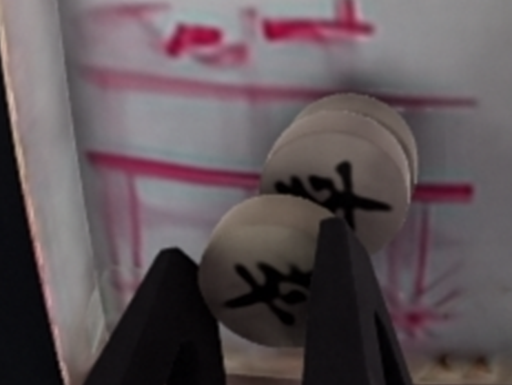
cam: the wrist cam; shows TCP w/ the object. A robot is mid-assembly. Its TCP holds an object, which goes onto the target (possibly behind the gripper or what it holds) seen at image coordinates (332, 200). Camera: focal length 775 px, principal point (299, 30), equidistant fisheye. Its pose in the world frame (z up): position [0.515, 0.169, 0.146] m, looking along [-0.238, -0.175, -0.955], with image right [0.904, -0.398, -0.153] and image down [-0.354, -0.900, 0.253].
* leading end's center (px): (285, 256)
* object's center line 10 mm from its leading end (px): (273, 289)
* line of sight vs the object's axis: 35.9°
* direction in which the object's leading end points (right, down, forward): [0.17, -0.30, 0.94]
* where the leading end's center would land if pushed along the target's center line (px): (288, 247)
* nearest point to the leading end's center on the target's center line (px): (329, 209)

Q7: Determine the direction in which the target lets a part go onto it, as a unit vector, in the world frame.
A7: [0.00, 0.00, -1.00]

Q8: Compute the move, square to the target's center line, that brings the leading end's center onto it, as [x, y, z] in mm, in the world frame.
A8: [11.2, 6.2, 0.0]

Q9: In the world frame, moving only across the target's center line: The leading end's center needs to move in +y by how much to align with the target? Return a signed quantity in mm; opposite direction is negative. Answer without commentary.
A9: 6

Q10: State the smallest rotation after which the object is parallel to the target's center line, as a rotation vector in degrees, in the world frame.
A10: [-2, 2, 0]

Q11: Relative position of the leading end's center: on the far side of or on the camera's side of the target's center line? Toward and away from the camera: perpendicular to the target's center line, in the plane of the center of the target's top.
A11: far side

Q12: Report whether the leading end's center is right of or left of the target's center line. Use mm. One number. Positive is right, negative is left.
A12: -5

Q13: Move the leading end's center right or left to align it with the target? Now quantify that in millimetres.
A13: right, 5 mm

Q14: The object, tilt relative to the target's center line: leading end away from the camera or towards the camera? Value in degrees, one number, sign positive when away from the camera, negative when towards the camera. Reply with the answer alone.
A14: -2.9

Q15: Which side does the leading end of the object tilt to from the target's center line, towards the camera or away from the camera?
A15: towards
